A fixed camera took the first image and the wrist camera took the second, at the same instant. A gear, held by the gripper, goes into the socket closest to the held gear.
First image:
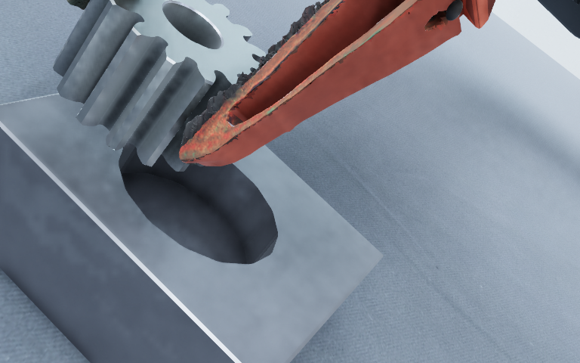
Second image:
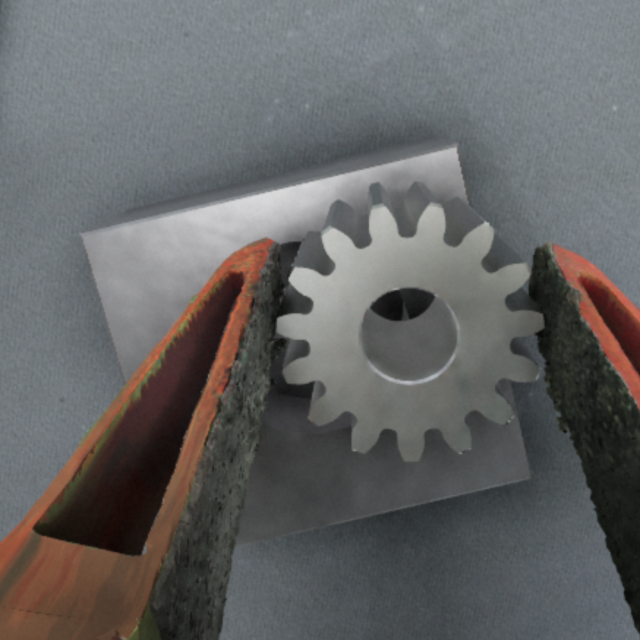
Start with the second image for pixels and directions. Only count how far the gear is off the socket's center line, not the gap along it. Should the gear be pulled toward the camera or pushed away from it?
pushed
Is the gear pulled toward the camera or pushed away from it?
pulled
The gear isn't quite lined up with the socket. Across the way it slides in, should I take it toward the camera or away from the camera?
away
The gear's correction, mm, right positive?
-20 mm
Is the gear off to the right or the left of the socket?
It's off to the right.
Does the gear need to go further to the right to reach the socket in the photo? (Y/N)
N
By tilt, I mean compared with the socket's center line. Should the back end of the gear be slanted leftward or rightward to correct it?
It should be slanted rightward.
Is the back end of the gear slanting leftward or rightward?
It slants leftward.
